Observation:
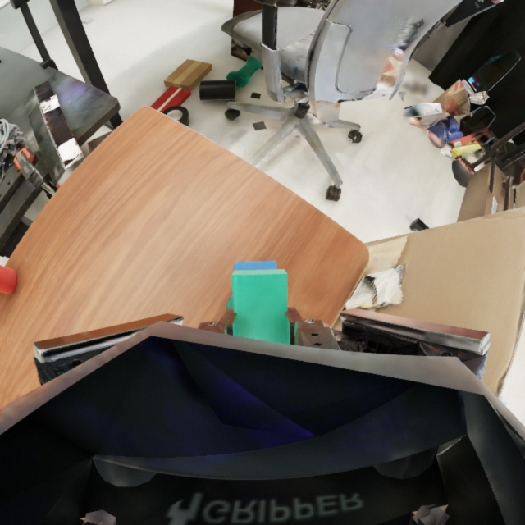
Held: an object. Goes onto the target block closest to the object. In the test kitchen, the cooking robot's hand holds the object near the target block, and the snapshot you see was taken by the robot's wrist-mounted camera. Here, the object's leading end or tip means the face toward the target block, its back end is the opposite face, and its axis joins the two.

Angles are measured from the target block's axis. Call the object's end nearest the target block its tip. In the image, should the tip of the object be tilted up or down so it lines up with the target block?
down

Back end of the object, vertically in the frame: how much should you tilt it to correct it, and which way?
21.3°, up

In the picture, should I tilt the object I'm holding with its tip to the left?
Yes

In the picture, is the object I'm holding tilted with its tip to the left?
No

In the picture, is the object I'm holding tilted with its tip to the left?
No

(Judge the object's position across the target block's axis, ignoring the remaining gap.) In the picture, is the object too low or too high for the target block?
It's too low in the picture.

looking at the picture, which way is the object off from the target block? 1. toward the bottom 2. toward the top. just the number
1

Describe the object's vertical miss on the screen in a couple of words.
Too far down
